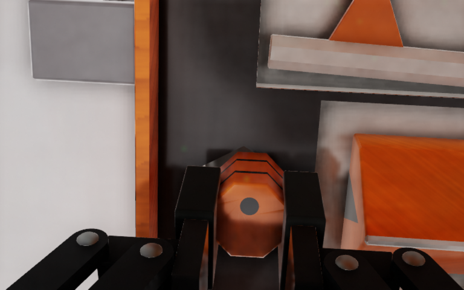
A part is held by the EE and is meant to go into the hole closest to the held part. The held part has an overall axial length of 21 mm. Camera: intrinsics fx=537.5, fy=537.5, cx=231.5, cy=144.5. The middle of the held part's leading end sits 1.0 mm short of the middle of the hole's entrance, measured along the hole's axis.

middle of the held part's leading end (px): [250, 184]
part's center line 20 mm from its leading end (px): [248, 219]
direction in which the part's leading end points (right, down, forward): [0.05, -0.26, 0.96]
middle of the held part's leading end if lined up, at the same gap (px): [241, 191]
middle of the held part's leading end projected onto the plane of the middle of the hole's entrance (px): [250, 182]
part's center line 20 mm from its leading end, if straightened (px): [247, 220]

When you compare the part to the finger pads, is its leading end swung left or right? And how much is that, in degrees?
0°

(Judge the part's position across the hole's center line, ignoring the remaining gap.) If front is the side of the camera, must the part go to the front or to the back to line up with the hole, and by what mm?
To the back, 2.1 mm.

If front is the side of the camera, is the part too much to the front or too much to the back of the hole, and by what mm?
Too much to the front, 2.1 mm.

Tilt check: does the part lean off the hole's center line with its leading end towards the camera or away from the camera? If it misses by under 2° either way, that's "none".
none

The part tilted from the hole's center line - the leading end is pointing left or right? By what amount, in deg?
left, 1°
